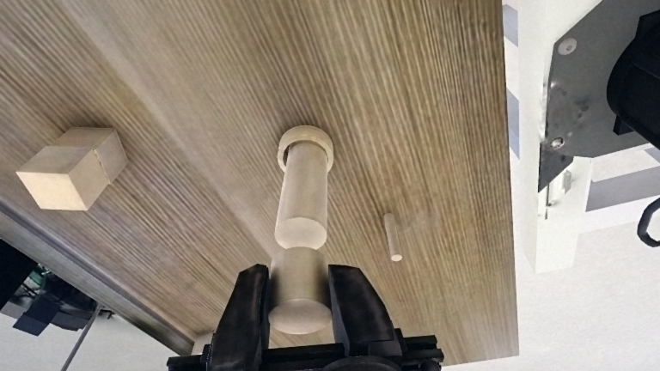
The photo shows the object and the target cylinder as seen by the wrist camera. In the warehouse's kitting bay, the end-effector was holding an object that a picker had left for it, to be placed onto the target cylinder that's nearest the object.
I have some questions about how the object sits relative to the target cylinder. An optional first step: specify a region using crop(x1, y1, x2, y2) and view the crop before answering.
crop(210, 180, 370, 340)
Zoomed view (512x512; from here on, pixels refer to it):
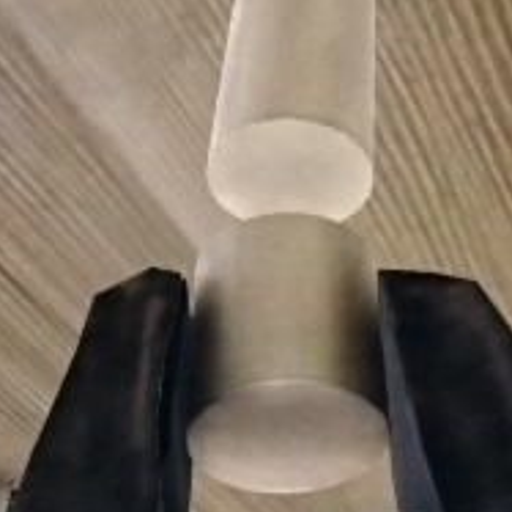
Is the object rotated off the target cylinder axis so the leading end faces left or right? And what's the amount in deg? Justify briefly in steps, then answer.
Leading end at [286, 272]
20 mm back along its center line: [288, 384]
If it were straight, that would be at [277, 385]
The difference has a component of 10.4 px right
At about 6.84 px/mm, that's 10.4 / 6.84 = 1.5 mm
Its rear end leans asin(1.5 / 20) = 4° that way, so its leading end points left
Answer: left, 4 degrees
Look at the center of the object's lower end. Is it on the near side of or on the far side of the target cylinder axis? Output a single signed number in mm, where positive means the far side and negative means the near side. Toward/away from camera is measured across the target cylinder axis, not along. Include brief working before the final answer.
Leading end at [286, 272], target cylinder at [290, 178]
Gap along the axis ≈ 18.3 mm
Pushed straight on, it lands at [292, 185]
Its miss has a component of 6.7 px to the far side
Scale that way ≈ 3.84 px/mm
Offset = 6.7 / 3.84 = 1.7 mm
Answer: 1.7
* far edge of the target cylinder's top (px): [286, 231]
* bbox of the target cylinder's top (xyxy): [206, 119, 373, 231]
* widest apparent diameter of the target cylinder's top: 168 px
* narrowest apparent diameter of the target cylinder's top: 111 px
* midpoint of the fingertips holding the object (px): [286, 328]
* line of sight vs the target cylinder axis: 49 degrees
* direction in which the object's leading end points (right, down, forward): [-0.09, -0.63, 0.77]
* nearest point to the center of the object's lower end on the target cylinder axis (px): [283, 265]
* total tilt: 5 degrees
